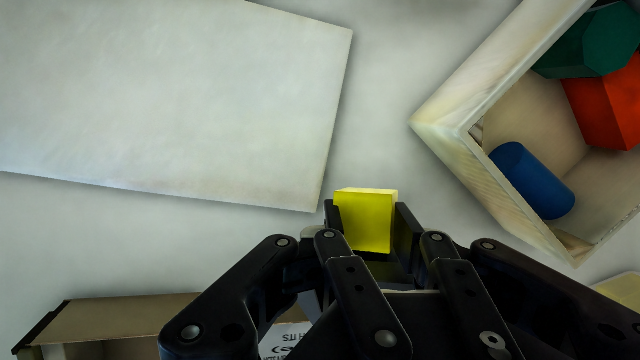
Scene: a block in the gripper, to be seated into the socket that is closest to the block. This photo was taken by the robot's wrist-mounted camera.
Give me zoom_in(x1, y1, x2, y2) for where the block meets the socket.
zoom_in(300, 160, 440, 300)
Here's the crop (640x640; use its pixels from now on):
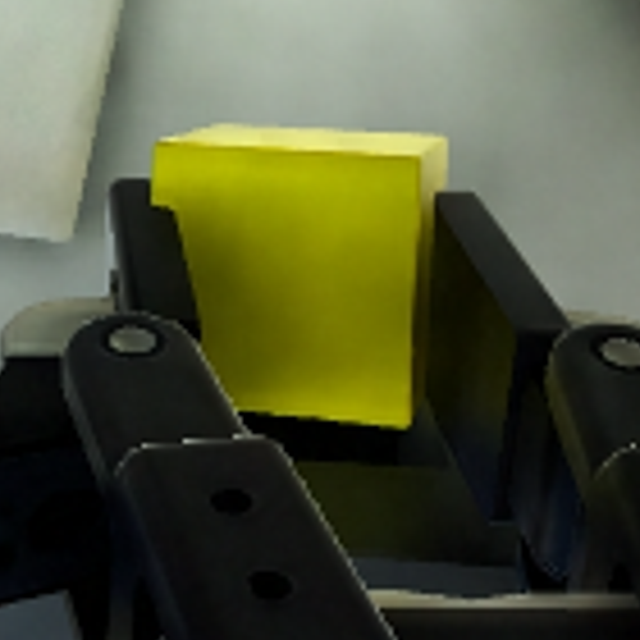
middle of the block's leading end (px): [298, 383]
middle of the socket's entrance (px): [299, 394]
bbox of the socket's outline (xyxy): [167, 329, 455, 472]
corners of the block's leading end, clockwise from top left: [143, 400], [208, 344], [437, 368], [411, 432]
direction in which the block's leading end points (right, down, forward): [-0.03, 1.00, 0.06]
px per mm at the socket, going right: 8.0
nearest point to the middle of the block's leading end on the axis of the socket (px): [303, 346]

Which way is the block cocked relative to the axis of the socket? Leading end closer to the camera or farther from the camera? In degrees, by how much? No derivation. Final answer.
closer, 12°

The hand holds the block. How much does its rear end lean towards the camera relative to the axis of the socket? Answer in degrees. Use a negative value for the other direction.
-12

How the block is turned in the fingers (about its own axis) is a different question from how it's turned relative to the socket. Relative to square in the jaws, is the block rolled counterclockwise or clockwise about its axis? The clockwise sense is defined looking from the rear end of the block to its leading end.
clockwise

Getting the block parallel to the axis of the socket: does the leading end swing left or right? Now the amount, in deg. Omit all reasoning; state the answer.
left, 3°

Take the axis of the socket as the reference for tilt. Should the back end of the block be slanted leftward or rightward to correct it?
It should be slanted rightward.

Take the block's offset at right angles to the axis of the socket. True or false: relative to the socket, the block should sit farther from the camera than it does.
True

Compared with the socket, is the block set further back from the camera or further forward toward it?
Further forward

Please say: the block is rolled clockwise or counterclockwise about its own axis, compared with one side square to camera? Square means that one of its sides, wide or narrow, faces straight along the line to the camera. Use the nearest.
clockwise

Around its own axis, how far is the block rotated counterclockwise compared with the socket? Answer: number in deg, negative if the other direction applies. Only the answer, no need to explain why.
-16
